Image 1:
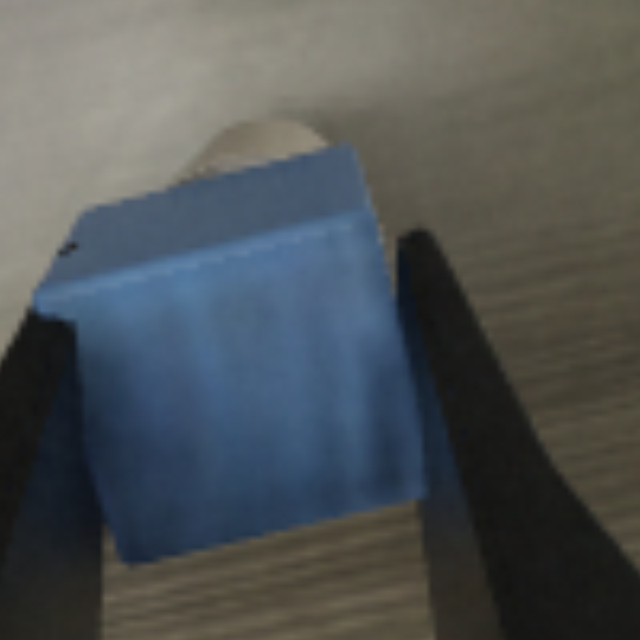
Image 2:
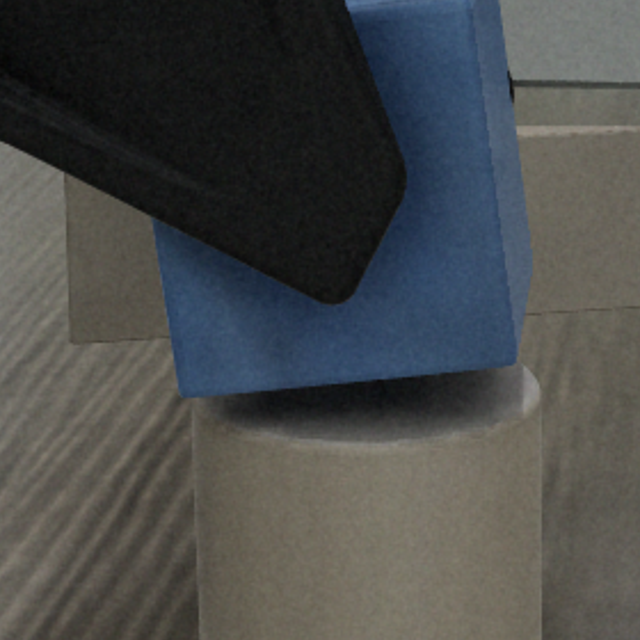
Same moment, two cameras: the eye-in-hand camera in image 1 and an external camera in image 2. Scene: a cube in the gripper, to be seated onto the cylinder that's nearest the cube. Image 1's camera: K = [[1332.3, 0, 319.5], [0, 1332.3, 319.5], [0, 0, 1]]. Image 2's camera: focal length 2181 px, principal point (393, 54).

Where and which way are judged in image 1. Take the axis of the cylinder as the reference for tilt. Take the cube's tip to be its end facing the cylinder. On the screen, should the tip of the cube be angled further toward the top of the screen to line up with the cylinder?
No

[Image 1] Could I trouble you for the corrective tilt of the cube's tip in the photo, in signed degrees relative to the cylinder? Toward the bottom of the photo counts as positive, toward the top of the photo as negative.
+7°

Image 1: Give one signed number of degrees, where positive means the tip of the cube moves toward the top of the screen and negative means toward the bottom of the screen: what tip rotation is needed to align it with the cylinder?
-7

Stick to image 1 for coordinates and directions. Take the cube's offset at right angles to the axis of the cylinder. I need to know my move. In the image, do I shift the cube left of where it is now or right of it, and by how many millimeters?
Right of it, 1 mm

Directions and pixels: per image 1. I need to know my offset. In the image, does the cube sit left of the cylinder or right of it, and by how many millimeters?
Left of it, 1 mm
